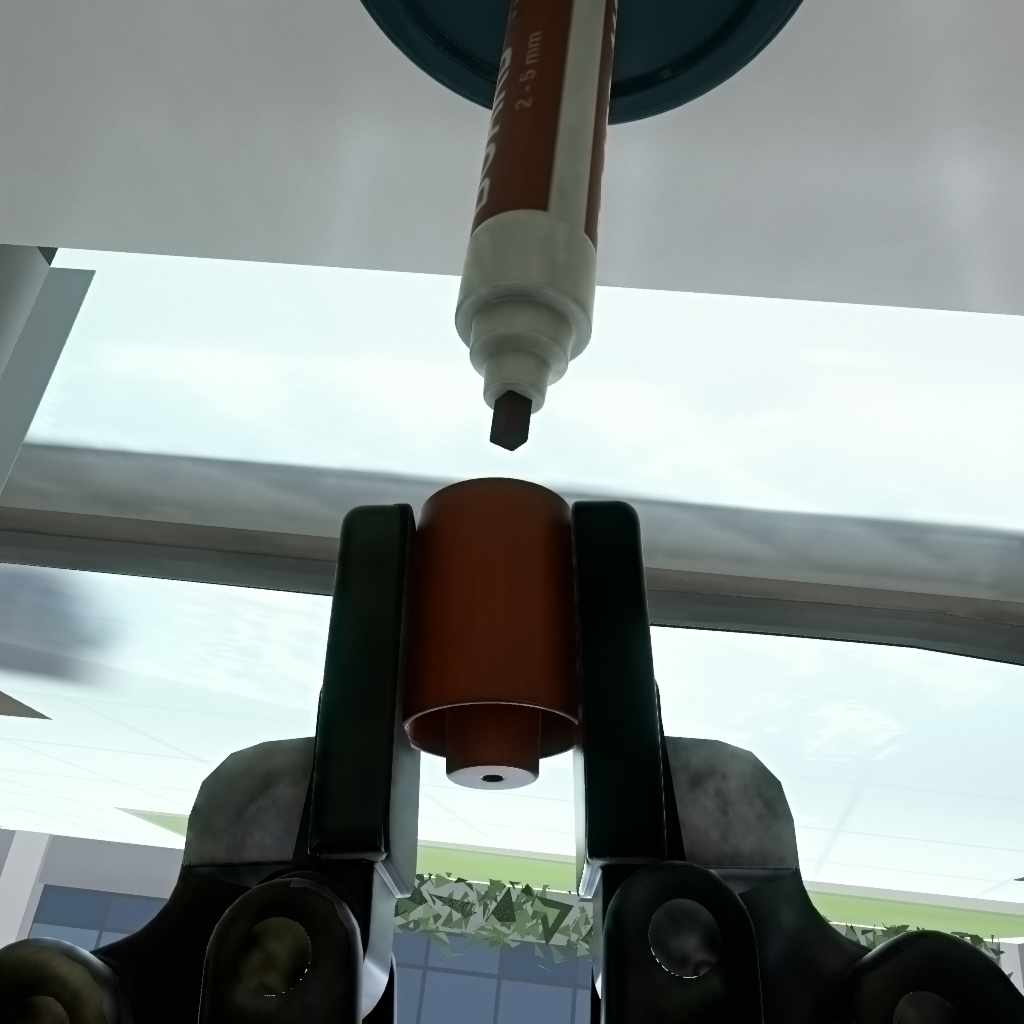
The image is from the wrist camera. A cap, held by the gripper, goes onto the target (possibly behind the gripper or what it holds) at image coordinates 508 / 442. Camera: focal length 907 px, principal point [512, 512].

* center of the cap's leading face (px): [496, 519]
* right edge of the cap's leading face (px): [573, 523]
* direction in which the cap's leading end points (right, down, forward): [0.00, -0.84, 0.54]
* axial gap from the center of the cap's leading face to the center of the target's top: 10 mm
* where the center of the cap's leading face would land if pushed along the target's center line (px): [505, 448]
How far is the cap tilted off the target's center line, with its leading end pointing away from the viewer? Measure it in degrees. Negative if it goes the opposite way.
5
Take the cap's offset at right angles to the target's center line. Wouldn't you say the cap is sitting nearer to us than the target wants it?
No
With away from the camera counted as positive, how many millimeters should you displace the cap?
-2 mm
